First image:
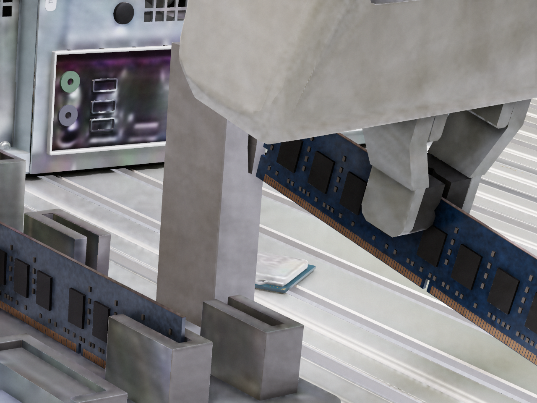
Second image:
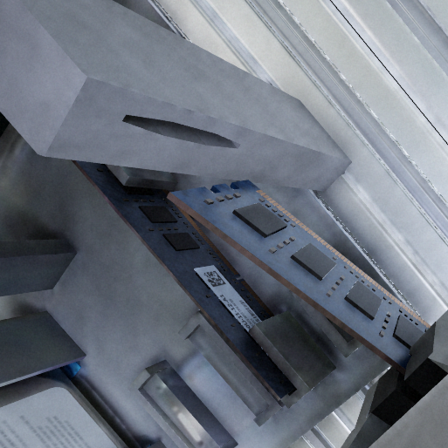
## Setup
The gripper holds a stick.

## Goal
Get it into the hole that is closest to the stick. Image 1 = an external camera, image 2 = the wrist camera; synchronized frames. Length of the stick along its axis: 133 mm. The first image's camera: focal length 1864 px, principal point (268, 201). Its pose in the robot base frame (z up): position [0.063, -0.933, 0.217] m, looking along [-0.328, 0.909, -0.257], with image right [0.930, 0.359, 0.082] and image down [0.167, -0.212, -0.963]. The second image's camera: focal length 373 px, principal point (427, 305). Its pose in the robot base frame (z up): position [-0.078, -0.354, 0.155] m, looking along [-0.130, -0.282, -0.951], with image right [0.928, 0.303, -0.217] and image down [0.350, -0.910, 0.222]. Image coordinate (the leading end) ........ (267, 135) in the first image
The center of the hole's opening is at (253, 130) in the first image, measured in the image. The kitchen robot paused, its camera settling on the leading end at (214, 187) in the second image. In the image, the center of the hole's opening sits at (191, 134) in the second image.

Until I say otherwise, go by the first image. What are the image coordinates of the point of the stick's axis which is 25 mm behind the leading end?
(318, 169)

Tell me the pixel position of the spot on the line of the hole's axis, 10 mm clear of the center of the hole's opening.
(271, 137)

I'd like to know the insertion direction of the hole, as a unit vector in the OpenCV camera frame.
[-0.62, -0.25, 0.74]

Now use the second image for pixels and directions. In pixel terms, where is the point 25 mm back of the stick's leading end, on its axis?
(305, 258)

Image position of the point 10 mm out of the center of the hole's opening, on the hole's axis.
(221, 168)

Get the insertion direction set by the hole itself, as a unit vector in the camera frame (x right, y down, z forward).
[-0.65, -0.76, -0.03]

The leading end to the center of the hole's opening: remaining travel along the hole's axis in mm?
12.1 mm

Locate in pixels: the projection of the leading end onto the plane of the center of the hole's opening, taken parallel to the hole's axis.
(178, 145)

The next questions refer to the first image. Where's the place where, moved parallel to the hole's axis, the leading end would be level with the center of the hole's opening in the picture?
(244, 127)

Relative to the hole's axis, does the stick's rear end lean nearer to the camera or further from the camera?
further

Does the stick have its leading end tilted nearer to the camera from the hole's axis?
yes

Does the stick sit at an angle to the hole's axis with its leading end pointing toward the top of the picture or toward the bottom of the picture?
up

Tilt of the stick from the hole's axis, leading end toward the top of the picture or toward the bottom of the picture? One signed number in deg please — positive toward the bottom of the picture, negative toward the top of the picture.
-10

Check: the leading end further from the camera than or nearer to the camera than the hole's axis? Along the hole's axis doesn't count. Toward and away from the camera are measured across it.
nearer

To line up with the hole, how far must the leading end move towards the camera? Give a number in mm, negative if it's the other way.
-3.9
